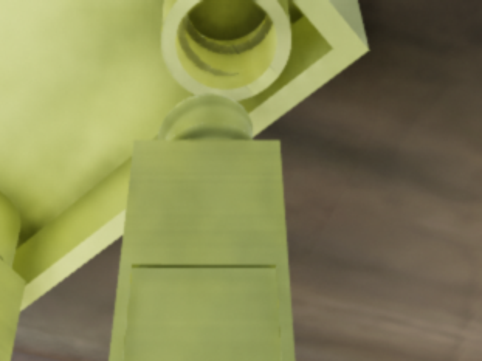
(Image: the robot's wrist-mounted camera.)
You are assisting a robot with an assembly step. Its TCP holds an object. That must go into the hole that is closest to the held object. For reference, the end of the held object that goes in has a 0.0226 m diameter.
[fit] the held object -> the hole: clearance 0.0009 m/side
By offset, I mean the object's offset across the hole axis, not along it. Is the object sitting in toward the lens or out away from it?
out
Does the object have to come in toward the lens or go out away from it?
in
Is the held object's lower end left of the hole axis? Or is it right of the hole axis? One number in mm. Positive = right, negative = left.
-4.3
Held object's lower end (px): (209, 129)
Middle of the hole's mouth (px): (226, 44)
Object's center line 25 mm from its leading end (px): (208, 196)
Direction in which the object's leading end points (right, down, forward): [0.01, -0.77, 0.64]
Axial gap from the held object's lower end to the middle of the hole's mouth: 22.3 mm
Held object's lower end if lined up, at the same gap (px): (227, 94)
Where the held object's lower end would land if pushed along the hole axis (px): (209, 77)
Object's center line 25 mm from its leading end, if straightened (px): (209, 196)
